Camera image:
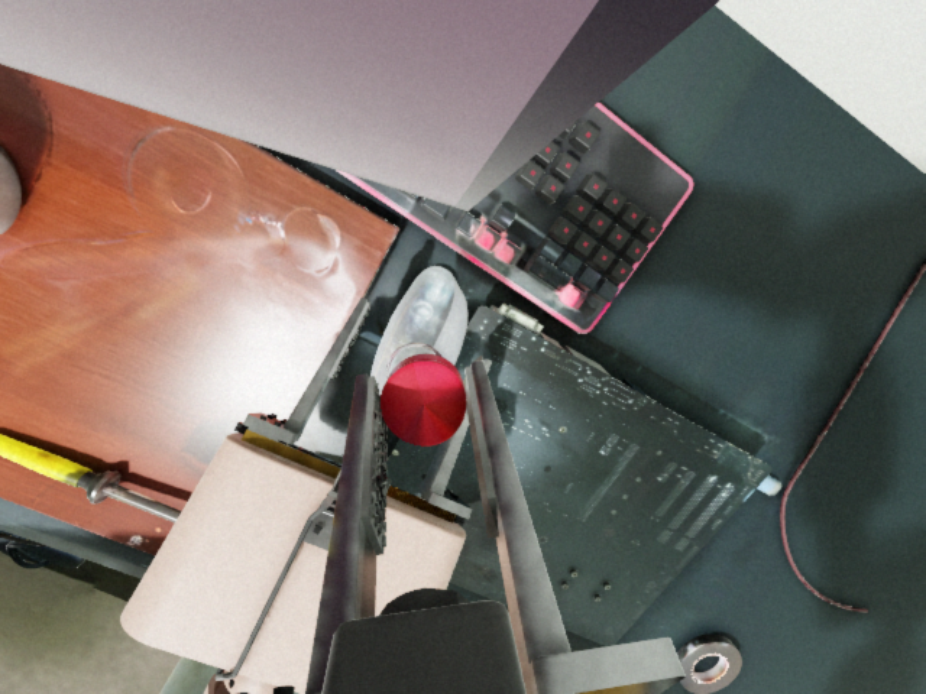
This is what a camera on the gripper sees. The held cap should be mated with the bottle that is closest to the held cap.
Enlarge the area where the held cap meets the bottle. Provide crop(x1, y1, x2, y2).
crop(350, 300, 510, 460)
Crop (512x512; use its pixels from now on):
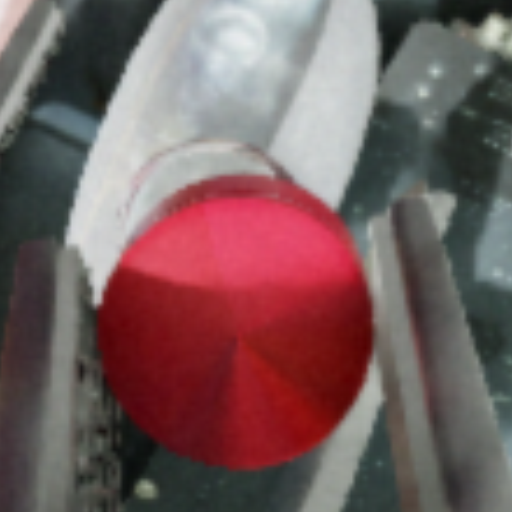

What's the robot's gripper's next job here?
Tilt the held cap's tail end 8° farther from the camera, pivoting on its leading end. Move the held cap 4.3 mm left and 5.0 mm farther from the camera. Then slide it straight on.

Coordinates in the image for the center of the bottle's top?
[209, 270]

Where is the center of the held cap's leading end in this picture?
[242, 299]

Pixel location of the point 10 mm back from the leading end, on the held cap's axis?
[240, 319]

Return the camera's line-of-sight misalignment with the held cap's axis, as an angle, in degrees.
12

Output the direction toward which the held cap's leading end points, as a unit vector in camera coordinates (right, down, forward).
[-0.06, -0.11, 0.99]

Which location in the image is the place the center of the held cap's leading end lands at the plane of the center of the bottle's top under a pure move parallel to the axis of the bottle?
[244, 236]
